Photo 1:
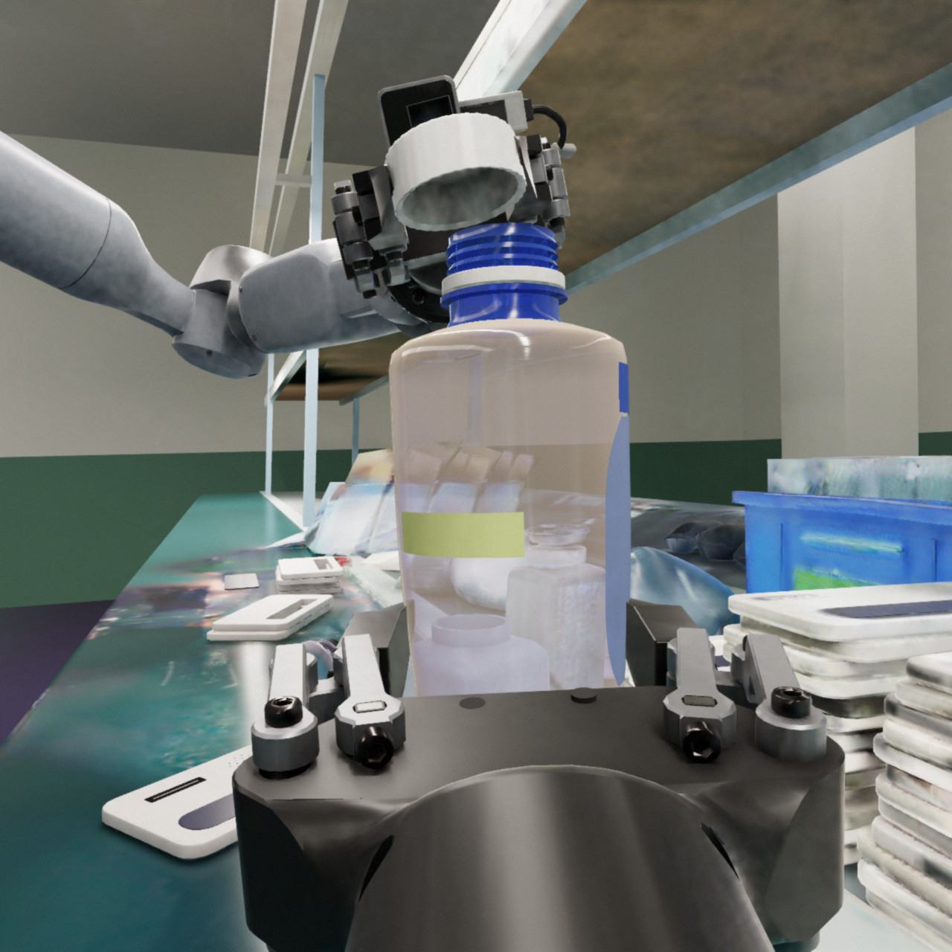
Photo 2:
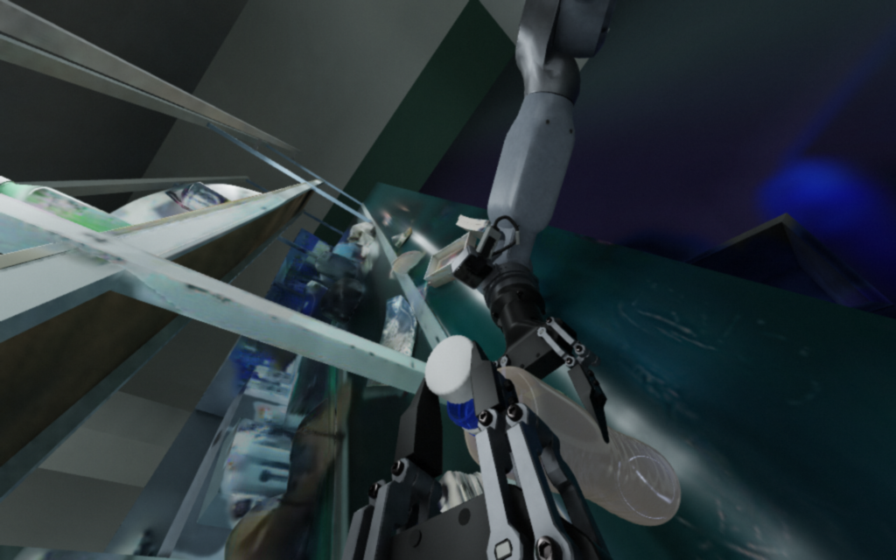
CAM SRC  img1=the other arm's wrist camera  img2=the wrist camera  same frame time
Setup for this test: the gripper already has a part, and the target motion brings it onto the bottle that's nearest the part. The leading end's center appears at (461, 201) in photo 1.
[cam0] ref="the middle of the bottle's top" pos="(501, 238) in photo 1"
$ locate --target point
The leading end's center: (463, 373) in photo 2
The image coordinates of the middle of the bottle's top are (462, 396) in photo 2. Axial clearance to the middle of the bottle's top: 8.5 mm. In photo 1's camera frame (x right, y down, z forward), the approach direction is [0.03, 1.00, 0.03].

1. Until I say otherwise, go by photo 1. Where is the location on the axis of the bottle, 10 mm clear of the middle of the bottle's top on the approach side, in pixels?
(500, 202)

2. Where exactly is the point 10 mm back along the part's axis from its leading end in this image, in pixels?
(453, 167)

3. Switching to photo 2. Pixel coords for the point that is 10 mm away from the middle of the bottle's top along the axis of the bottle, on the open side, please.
(450, 391)

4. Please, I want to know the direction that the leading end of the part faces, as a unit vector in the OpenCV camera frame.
[0.61, 0.56, 0.57]

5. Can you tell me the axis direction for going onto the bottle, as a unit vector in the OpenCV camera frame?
[0.75, 0.50, 0.42]

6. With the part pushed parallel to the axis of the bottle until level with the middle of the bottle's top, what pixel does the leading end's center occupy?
(473, 378)

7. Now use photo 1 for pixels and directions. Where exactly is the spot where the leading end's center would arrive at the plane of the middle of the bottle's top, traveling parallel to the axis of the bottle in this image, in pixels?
(462, 232)

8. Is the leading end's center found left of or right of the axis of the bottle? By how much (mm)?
11.0 mm left

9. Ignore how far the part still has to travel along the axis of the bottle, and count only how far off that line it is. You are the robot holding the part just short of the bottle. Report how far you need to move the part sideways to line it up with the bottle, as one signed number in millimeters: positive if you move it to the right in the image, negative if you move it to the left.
+11.0 mm

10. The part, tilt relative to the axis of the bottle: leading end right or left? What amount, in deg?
11° right

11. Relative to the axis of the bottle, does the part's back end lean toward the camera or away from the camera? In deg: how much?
6° away

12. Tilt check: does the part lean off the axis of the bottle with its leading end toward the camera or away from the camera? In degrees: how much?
6° toward

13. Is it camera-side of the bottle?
Yes.

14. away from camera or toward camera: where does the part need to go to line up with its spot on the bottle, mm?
away from camera, 6.6 mm

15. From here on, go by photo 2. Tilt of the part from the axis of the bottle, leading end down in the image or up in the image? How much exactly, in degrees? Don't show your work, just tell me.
4° down

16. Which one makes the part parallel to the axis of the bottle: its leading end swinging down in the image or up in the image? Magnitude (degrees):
4° up
